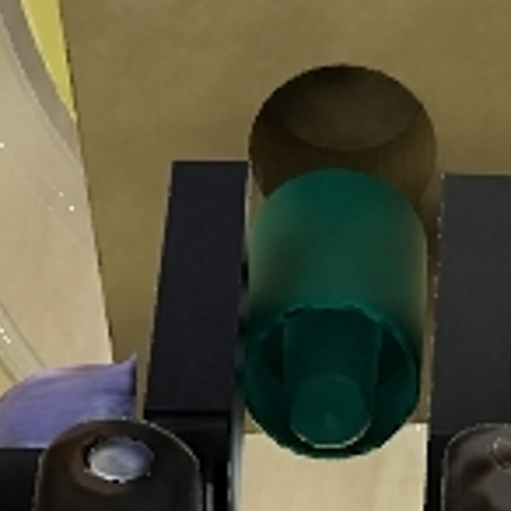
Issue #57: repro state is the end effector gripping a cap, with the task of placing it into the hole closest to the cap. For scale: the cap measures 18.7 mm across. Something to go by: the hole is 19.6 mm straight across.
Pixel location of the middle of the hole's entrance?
(342, 151)
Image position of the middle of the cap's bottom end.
(336, 253)
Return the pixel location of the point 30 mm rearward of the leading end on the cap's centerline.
(330, 381)
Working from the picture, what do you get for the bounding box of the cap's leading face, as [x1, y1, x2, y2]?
[245, 168, 427, 335]
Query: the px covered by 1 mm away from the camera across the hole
8.7
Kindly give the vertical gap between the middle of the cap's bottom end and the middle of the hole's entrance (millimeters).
6.9 mm
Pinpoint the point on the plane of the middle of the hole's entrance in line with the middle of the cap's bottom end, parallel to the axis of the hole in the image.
(338, 223)
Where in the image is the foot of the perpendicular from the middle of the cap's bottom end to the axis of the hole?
(341, 180)
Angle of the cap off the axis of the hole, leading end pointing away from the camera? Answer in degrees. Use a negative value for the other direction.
5
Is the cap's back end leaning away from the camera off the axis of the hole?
No
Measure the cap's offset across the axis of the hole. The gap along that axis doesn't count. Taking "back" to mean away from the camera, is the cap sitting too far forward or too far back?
too far back
